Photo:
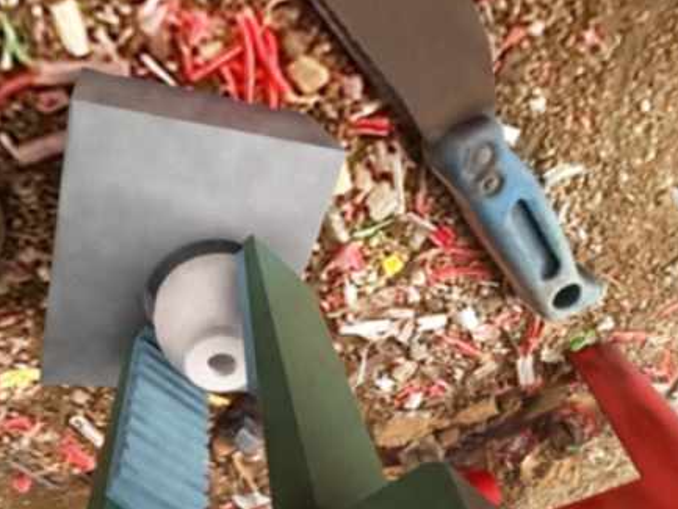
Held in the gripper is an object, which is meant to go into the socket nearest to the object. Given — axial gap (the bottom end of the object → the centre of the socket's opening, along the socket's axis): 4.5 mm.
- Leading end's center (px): x=219, y=305
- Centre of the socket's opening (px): x=209, y=294
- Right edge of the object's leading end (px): x=280, y=295
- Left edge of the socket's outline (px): x=145, y=311
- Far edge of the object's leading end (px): x=229, y=352
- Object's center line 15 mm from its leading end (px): x=220, y=343
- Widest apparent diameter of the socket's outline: 131 px
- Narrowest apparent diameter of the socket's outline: 103 px
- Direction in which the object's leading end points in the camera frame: [-0.07, -0.46, 0.89]
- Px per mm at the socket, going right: 3.5
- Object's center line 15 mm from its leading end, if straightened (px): x=228, y=343
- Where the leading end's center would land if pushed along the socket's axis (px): x=216, y=295

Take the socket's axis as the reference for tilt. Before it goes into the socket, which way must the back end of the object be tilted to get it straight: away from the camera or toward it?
The back end must be tilted 2° away from the camera.

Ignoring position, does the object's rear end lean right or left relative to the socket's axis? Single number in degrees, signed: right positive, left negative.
-7

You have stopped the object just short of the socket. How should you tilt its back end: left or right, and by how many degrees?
Right, 7°

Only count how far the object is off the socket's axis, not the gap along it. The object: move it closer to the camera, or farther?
Closer
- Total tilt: 8°
